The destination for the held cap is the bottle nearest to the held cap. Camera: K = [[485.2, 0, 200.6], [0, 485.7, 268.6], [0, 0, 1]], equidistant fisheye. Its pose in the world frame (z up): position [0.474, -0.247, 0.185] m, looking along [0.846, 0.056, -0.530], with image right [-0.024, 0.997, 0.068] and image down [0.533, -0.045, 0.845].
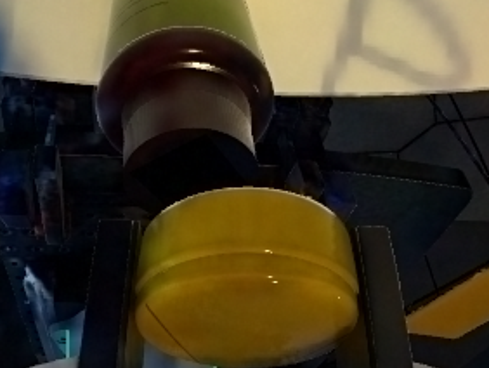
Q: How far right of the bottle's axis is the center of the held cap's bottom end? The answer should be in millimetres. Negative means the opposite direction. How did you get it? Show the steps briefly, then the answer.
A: Leading end at (246, 255), bottle at (190, 178)
Gap along the axis ≈ 28.7 mm
Pushed straight on, it lands at (230, 150)
Its miss has a component of 42.6 px right
Scale that way ≈ 4.29 px/mm
Offset = 42.6 / 4.29 = 9.9 mm
Answer: 9.9
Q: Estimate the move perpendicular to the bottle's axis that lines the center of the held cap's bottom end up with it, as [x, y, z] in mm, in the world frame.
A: [9.2, -8.9, 0.0]
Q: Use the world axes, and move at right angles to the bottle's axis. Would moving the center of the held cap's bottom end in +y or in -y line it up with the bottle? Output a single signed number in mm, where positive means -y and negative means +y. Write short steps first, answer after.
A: Move right ≈ -9.9 mm, along [-0.12, 0.99, 0.00]
Move away from the camera ≈ 8.1 mm, along [0.99, 0.12, 0.00]
y: -9.9 × 0.99 + 8.1 × 0.12 = -8.8 mm
Answer: 8.8
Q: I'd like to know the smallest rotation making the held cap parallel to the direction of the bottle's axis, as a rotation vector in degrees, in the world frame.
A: [-6, -1, 0]
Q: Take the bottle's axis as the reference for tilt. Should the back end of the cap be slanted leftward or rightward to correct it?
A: It should be slanted rightward.
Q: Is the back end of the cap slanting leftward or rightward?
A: It slants leftward.
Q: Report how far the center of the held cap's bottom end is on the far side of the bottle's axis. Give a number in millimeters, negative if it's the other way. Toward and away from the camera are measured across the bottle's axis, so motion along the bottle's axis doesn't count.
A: -8.1
